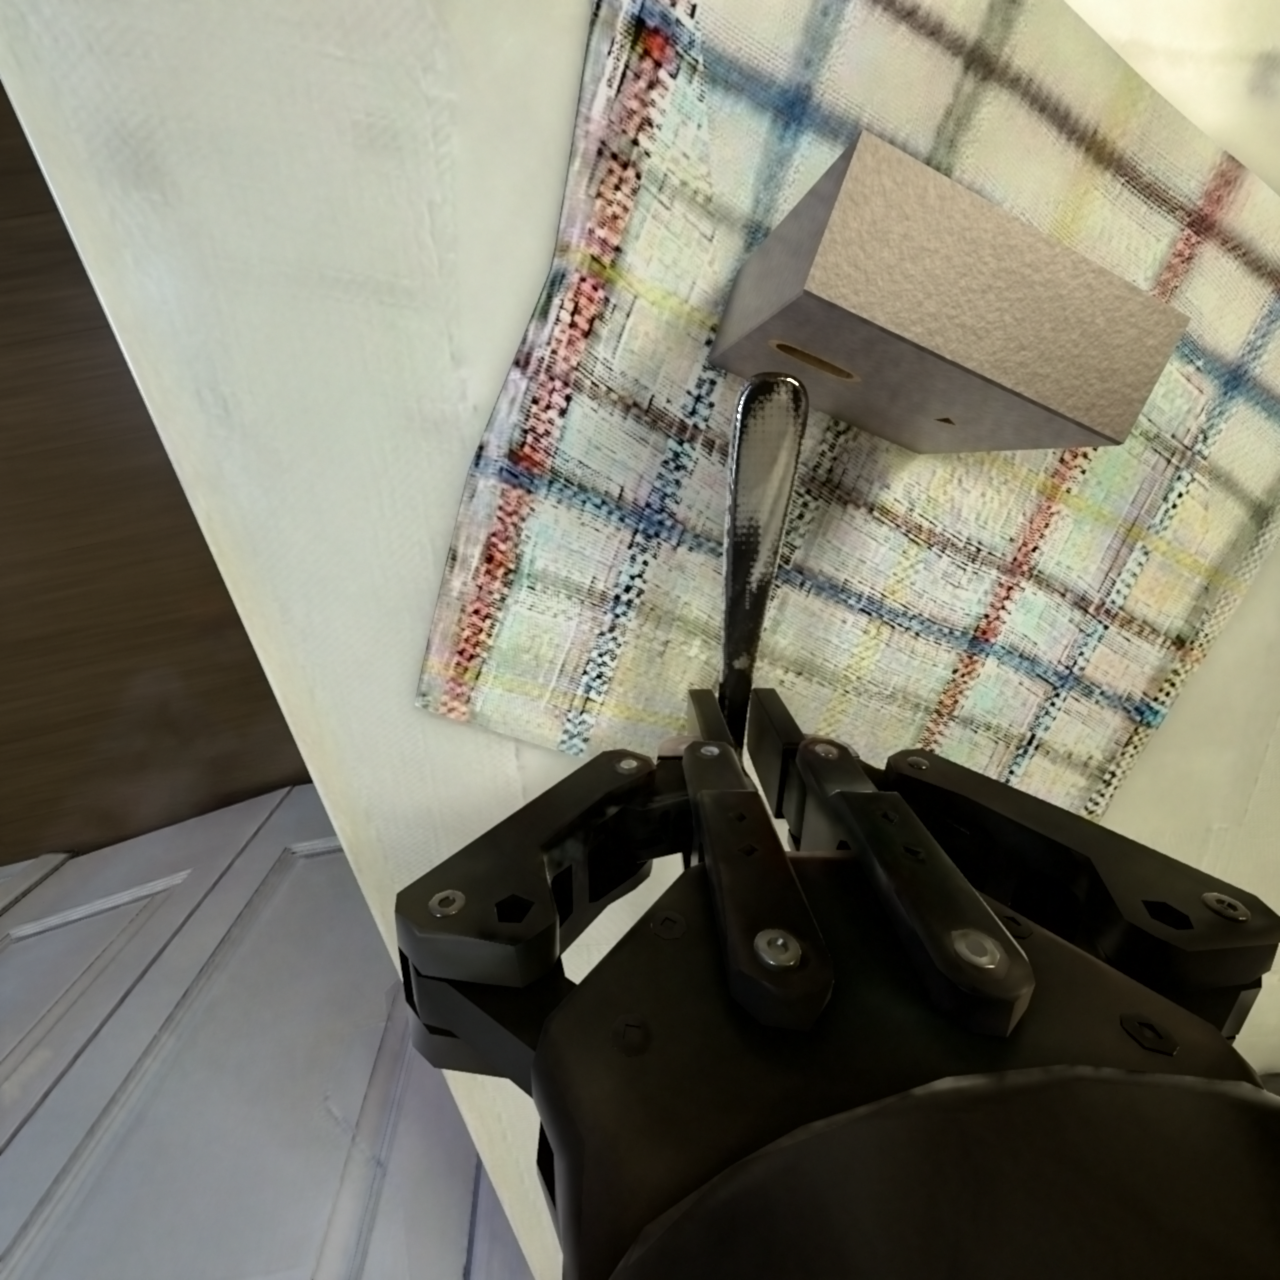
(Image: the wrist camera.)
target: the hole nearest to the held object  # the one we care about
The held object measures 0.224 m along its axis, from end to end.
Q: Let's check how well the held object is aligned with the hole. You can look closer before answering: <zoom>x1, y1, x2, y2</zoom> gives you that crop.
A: <zoom>550, 220, 1000, 670</zoom>
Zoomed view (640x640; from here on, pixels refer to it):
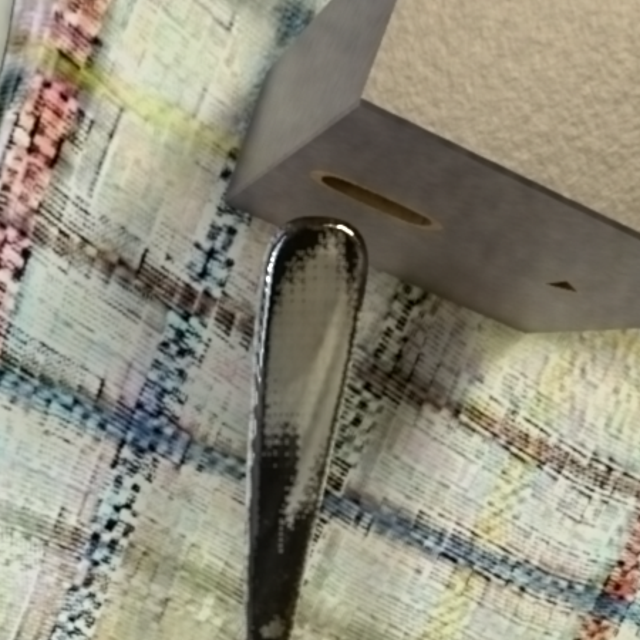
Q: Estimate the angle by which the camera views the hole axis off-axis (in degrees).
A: 73°
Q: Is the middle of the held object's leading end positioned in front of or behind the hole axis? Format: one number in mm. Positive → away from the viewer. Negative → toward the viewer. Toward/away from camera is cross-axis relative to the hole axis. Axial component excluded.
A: 2.2
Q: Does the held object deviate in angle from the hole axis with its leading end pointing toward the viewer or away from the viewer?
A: toward
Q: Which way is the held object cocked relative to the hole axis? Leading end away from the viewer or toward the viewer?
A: toward
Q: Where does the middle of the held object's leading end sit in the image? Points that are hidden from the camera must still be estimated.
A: (322, 216)
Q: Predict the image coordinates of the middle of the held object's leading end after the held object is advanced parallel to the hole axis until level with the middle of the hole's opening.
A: (331, 191)
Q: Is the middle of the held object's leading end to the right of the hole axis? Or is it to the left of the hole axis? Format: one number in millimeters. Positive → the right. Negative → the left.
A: -7.6
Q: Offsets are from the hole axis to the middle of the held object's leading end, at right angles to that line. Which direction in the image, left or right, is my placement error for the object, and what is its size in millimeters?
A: Left, 7.6 mm
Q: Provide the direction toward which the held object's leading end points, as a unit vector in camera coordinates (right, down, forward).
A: [0.06, -0.93, -0.37]
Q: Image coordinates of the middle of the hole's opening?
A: (376, 201)
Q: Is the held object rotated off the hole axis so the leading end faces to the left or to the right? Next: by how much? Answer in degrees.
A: left, 14°
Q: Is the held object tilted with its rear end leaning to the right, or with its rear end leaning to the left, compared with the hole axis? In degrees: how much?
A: right, 14°
